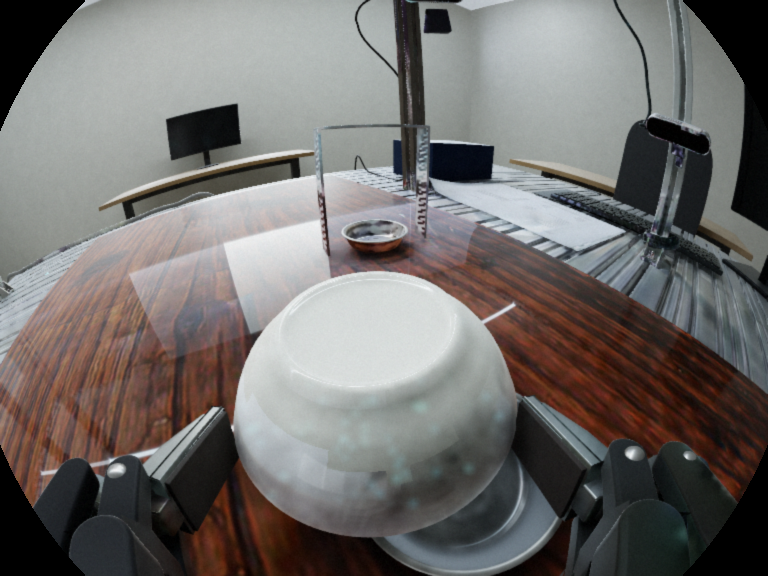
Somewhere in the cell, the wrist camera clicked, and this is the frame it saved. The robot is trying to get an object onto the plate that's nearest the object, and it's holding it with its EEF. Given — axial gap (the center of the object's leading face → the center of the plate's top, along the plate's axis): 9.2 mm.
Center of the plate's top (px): [469, 464]
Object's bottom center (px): [373, 390]
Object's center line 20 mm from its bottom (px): [369, 349]
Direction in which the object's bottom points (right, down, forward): [0.04, 0.85, 0.52]
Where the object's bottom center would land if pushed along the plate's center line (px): [374, 405]
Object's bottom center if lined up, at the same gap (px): [475, 452]
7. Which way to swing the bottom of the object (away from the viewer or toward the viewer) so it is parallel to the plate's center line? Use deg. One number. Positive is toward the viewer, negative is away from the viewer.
0
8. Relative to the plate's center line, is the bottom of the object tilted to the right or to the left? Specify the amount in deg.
2° right
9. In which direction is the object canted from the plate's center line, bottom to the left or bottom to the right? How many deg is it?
2° right
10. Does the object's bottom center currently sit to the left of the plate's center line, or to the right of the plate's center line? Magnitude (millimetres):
35.6 mm left
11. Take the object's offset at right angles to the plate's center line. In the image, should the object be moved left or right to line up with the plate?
Right
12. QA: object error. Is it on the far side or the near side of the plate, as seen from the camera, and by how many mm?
Far side, 18.6 mm
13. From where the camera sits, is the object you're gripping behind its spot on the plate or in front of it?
Behind
